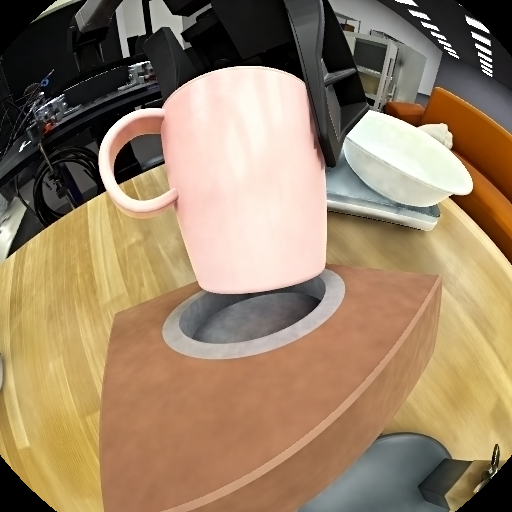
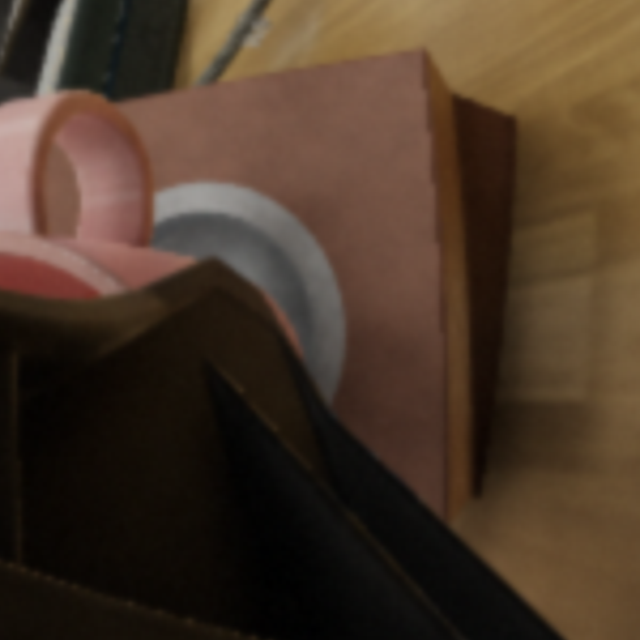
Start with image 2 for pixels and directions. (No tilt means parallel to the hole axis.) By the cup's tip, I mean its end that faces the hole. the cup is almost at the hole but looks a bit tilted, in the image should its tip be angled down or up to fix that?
its tip should be angled down.
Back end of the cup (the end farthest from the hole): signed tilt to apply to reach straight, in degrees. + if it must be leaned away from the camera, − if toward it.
3°
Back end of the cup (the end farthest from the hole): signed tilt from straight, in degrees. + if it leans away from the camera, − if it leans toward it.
-3°
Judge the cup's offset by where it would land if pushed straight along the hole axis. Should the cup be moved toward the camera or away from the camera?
away from the camera
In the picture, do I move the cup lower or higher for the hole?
Move it higher in the picture.
